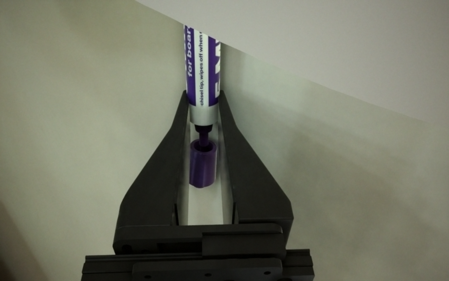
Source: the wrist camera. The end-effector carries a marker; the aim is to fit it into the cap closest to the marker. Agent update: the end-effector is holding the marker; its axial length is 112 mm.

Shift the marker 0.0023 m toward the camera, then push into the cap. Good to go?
Not yet. That move goes the wrong way. Tilt the marker's rear end 6 degrees right, pivoting on its leading end. Move the marker 0.0023 m away from the camera. Then push it straight in.
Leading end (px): [203, 146]
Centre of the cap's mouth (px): [203, 146]
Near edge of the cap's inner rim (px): [202, 152]
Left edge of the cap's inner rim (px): [193, 144]
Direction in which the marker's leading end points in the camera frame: [-0.02, 0.81, 0.58]
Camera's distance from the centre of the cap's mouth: 21.1 cm
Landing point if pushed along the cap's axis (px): [203, 148]
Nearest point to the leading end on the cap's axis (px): [203, 144]
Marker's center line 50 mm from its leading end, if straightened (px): [213, 62]
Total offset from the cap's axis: 0.0023 m
